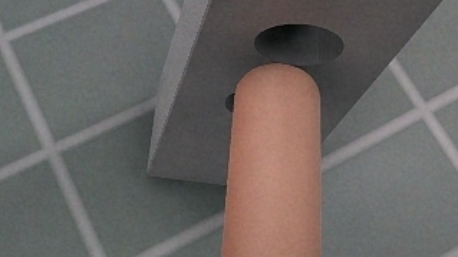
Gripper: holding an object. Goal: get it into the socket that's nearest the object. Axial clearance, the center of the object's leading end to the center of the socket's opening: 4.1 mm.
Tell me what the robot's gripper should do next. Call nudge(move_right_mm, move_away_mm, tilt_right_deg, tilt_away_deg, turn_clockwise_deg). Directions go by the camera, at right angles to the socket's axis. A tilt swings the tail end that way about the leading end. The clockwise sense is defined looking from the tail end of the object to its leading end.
nudge(3.5, -8.0, -1, 17, 0)
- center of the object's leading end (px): [278, 83]
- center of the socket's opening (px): [299, 45]
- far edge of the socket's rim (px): [297, 65]
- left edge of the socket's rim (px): [253, 43]
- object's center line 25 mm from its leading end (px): [273, 197]
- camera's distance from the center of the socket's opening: 15.3 cm
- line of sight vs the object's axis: 48°
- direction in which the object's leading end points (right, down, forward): [0.01, -0.67, 0.74]
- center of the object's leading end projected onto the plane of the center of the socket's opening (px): [279, 63]
